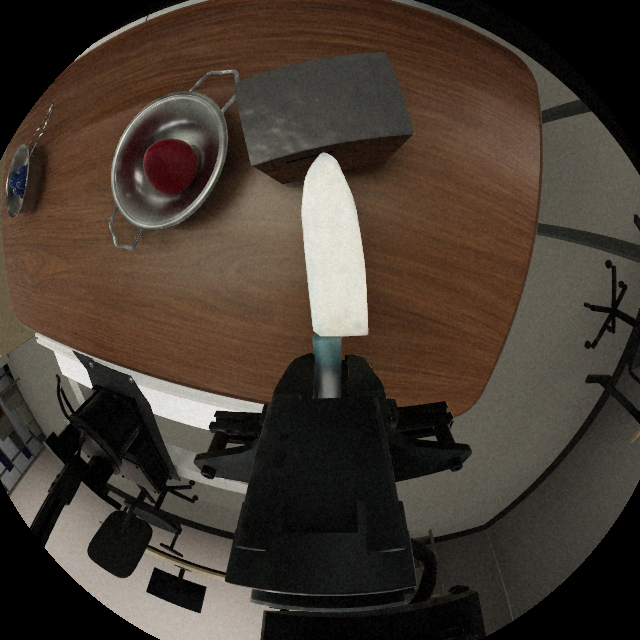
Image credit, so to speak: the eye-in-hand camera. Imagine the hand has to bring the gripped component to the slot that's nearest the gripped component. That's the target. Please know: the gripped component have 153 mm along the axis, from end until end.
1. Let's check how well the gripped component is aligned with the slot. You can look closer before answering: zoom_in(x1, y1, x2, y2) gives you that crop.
zoom_in(200, 70, 460, 330)
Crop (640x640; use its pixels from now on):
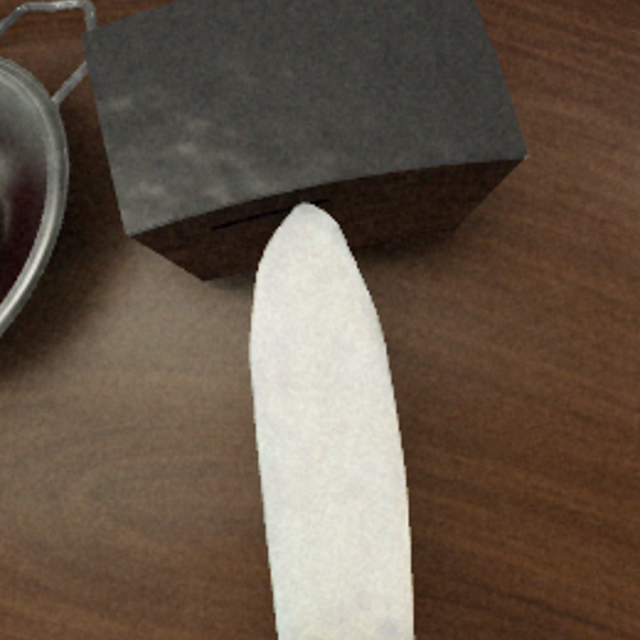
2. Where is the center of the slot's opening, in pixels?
(269, 213)
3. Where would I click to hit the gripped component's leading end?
(306, 203)
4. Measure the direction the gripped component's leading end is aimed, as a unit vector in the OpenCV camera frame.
[-0.07, -0.92, -0.38]
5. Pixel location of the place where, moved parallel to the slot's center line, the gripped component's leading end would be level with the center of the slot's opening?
(303, 192)
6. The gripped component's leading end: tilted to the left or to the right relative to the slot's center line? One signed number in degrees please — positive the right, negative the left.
9
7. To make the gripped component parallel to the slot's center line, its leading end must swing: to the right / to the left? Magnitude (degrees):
9 deg left
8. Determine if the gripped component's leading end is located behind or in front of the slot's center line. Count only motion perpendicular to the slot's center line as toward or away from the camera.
in front
